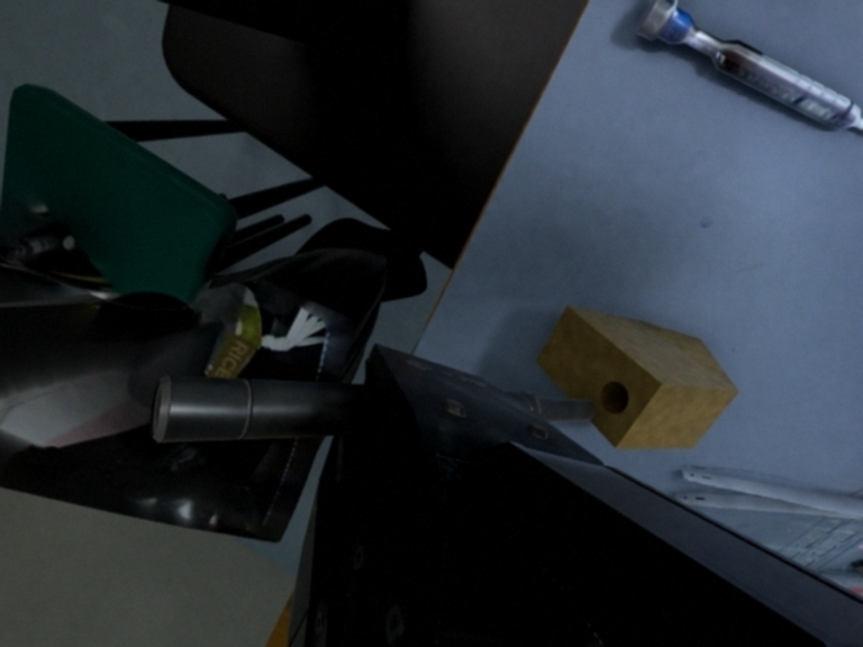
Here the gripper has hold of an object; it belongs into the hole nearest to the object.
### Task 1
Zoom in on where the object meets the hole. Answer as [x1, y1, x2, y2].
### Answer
[470, 300, 650, 480]
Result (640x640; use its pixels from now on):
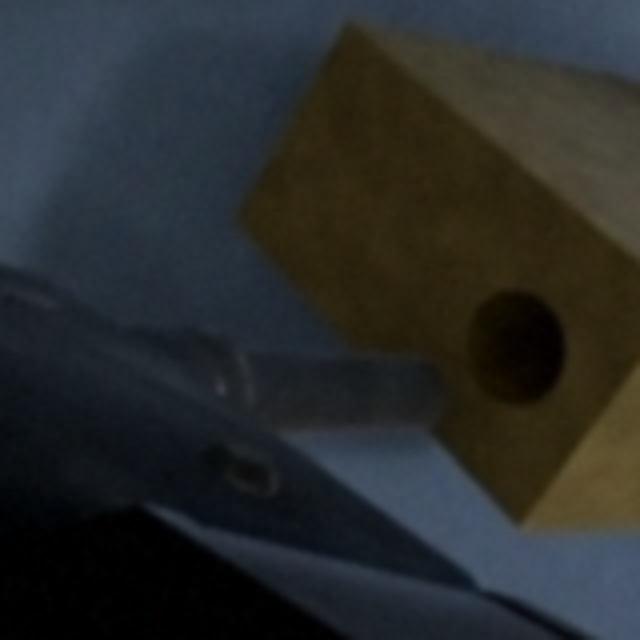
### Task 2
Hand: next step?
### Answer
Tilt the object's rear end 8 degrees further from the camera, pivoting on its leading end. Shift the object 4.6 mm toward the top of the picture and 0.7 mm further from the camera. Then push it straight in.
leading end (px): (421, 392)
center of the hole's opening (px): (514, 348)
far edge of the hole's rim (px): (465, 345)
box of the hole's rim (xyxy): [466, 290, 566, 406]
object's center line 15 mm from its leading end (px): (321, 392)
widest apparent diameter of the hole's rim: 117 px
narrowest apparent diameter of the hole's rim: 99 px
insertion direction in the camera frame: [0.86, 0.13, 0.50]
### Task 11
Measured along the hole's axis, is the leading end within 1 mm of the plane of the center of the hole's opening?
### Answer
no
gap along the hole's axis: 13.8 mm
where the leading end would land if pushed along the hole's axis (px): (520, 397)
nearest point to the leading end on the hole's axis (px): (415, 340)
